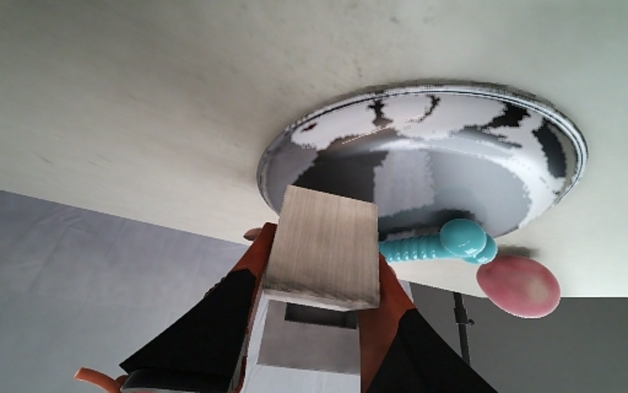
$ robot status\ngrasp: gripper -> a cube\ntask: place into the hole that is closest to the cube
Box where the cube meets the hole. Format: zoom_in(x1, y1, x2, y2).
zoom_in(180, 150, 400, 370)
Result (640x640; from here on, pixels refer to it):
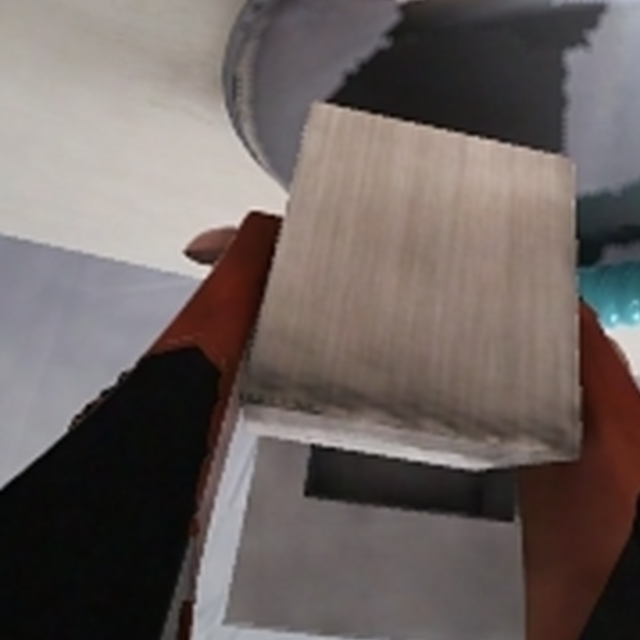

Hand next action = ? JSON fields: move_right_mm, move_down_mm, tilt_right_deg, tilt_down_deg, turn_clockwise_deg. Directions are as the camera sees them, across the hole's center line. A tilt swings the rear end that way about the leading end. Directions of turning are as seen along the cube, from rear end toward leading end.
{"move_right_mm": 15.5, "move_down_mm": 10.6, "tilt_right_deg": -1, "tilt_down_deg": 3, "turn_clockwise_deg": -2}

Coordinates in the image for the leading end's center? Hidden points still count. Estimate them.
[378, 329]

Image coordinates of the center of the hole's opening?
[420, 393]

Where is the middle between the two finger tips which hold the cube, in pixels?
[399, 281]

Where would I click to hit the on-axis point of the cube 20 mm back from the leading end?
[396, 306]

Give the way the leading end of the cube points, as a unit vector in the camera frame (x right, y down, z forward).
[-0.19, 0.49, 0.85]

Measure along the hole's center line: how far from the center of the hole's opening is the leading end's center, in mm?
Unclear when looking along the axis: about 22 to 41 mm. A look from the side would settle it.

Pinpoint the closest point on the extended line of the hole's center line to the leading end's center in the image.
[448, 382]

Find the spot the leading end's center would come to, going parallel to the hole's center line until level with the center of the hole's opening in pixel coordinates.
[361, 348]
